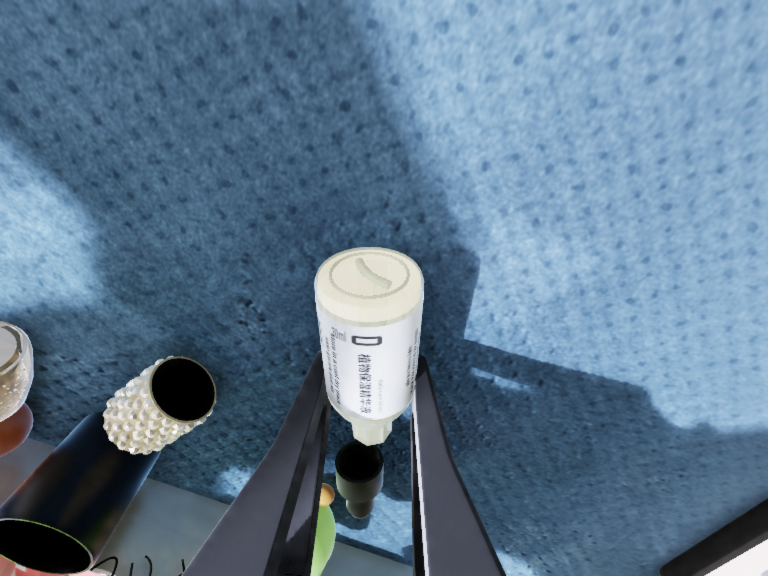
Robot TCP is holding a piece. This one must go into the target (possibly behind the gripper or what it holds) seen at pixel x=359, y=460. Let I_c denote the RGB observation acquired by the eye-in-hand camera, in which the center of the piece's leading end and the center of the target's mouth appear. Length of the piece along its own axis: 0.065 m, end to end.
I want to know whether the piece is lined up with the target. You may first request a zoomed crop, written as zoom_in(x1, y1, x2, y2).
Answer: zoom_in(250, 280, 530, 560)
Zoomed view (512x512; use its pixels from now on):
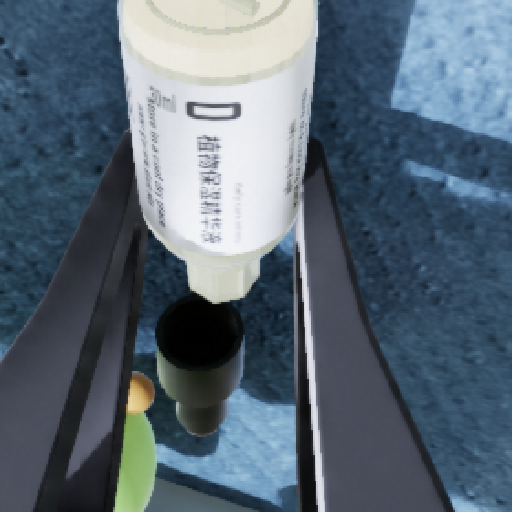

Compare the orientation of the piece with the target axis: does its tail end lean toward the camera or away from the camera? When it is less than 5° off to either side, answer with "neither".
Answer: Toward

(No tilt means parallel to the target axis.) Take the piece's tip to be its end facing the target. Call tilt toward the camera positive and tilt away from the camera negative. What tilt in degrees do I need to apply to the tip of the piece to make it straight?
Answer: +7°

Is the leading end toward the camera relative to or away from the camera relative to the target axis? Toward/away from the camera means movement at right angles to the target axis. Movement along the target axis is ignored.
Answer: Toward

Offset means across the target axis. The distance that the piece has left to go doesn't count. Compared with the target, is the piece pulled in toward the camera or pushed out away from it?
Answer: Pulled in

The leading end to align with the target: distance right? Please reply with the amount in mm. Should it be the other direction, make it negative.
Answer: -4.5

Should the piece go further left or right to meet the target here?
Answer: left

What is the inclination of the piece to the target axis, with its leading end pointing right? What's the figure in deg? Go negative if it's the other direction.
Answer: 1

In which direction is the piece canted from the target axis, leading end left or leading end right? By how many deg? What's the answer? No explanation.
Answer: 1° right

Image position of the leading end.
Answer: x=222, y=269

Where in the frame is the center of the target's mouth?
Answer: x=199, y=330

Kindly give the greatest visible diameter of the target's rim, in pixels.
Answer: 76

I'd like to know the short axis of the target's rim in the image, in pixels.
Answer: 66

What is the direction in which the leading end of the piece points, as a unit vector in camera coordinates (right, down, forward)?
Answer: [-0.01, 0.80, 0.60]

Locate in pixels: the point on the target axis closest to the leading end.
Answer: x=198, y=262

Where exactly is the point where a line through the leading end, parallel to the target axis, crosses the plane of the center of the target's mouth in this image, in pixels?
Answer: x=222, y=337
